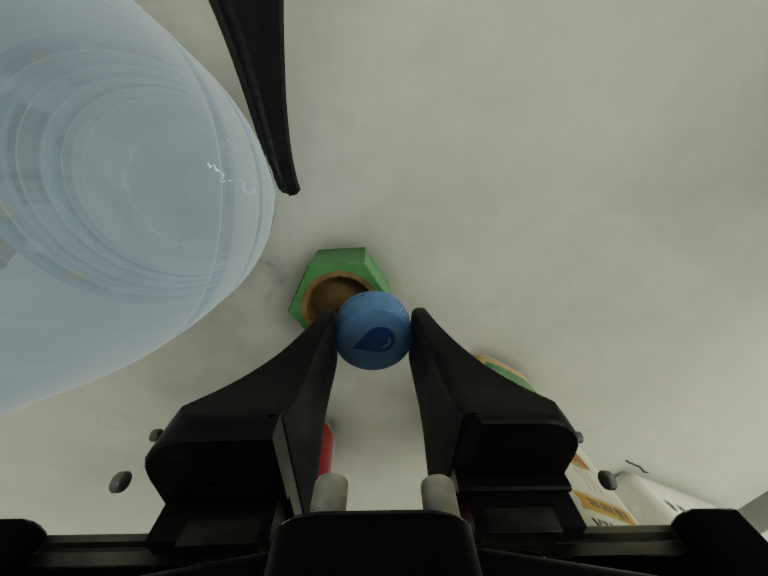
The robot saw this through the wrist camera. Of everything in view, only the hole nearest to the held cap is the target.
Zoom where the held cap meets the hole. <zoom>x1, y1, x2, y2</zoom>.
<zoom>260, 200, 460, 400</zoom>
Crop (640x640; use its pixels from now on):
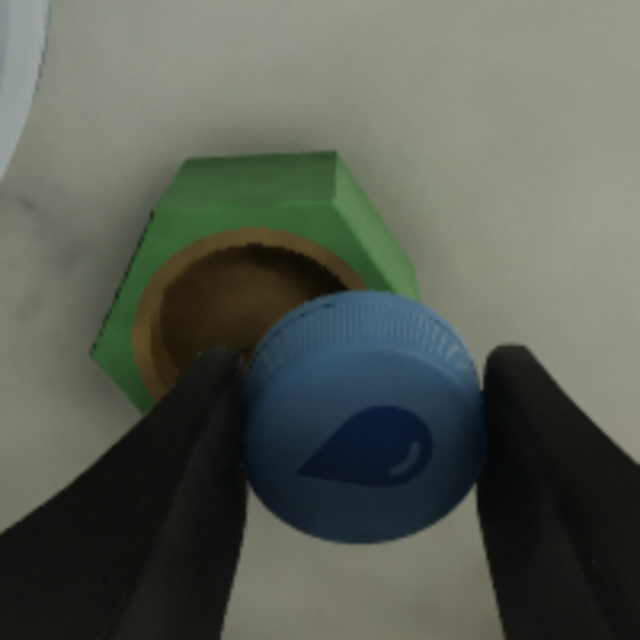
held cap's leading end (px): (361, 394)
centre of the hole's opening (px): (259, 346)
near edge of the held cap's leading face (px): (373, 289)
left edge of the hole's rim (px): (149, 338)
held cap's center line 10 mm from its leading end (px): (364, 437)
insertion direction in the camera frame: [-0.05, -0.39, 0.92]
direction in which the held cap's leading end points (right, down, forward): [-0.06, -0.43, 0.90]
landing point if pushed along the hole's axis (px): (360, 347)

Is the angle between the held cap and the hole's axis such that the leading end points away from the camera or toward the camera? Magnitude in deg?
3° toward
